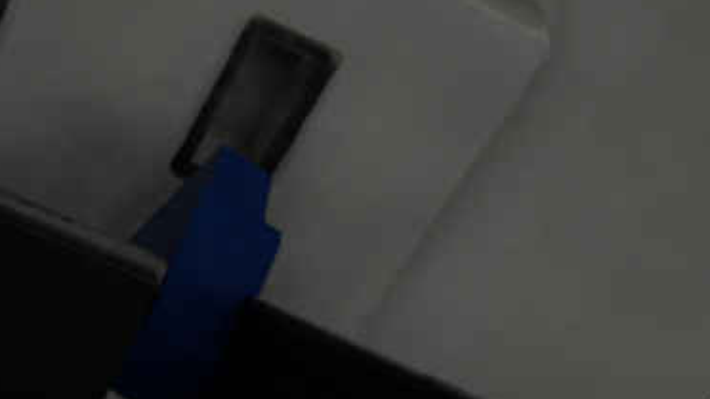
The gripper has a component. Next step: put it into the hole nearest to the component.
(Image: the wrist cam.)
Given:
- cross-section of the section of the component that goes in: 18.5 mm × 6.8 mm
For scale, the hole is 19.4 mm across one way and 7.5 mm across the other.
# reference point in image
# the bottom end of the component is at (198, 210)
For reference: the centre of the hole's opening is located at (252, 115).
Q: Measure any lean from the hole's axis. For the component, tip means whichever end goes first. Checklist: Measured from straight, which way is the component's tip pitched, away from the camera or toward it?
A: The tip is pitched 4° toward the camera.

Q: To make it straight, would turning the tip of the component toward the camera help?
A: No

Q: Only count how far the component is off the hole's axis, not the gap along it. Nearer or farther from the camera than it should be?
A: farther

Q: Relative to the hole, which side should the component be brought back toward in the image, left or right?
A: Right

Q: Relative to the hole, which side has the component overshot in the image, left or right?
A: Left

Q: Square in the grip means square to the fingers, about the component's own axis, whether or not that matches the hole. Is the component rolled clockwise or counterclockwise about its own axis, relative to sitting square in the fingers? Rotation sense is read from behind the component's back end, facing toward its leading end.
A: clockwise

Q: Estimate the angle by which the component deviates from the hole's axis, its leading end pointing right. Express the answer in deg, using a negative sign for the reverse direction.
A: 1

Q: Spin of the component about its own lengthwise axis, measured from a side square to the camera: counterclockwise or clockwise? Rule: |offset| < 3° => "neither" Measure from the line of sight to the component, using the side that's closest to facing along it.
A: clockwise

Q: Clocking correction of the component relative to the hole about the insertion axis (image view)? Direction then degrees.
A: CCW 11 deg

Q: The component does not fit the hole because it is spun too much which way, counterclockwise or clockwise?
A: clockwise
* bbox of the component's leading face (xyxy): [127, 142, 273, 273]
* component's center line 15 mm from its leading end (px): (176, 300)

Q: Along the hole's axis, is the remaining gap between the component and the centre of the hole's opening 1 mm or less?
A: no
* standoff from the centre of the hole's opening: 11 mm
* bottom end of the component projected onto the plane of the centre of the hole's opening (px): (209, 155)
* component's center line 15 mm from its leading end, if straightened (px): (180, 292)
